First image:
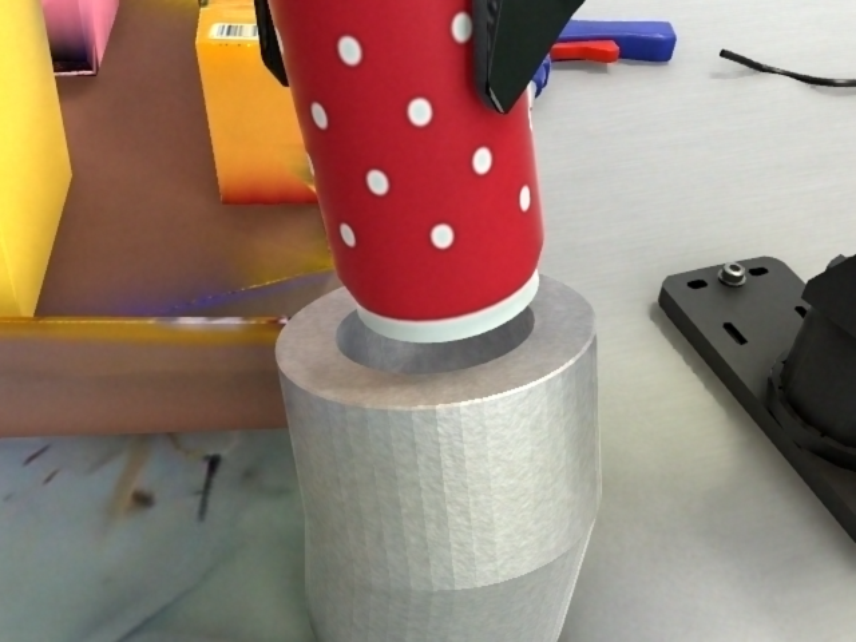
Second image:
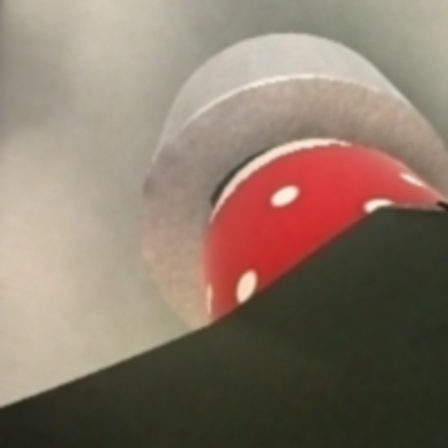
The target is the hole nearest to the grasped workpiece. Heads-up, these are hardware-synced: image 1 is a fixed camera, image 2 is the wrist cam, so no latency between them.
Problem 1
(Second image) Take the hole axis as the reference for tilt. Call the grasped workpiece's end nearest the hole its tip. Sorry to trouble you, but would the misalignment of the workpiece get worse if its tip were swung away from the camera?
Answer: Yes
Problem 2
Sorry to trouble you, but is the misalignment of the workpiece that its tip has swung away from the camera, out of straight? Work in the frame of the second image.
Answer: Yes
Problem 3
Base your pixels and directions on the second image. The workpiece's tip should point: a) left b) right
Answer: b
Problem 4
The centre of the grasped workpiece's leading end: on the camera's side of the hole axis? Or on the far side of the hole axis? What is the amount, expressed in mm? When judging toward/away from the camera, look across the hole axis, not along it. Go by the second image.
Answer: camera's side, 8.6 mm
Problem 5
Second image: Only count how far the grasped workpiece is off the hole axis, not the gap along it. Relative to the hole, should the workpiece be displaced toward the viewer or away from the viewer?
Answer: Away from the viewer
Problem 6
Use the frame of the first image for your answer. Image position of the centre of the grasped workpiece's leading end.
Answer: (447, 290)
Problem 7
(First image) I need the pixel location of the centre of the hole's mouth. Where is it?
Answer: (434, 325)
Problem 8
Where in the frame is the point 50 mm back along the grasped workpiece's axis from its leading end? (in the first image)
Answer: (416, 122)
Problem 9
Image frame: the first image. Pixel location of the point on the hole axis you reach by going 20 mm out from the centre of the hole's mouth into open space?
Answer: (427, 262)
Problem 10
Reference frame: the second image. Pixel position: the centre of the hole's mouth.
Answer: (306, 238)
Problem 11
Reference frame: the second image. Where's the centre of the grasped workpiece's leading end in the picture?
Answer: (311, 237)
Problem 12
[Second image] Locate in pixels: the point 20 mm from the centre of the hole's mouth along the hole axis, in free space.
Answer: (316, 279)
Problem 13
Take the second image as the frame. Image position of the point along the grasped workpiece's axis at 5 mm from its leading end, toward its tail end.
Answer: (316, 246)
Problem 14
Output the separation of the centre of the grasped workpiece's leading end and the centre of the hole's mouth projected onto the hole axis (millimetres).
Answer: 14.0 mm
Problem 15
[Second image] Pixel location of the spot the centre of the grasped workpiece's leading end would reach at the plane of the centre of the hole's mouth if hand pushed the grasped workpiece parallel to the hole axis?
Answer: (304, 211)
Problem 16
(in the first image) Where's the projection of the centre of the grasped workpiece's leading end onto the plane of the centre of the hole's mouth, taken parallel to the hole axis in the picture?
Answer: (451, 334)
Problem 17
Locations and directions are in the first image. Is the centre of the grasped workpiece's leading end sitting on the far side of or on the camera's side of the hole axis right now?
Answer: camera's side
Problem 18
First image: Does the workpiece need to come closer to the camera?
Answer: No.
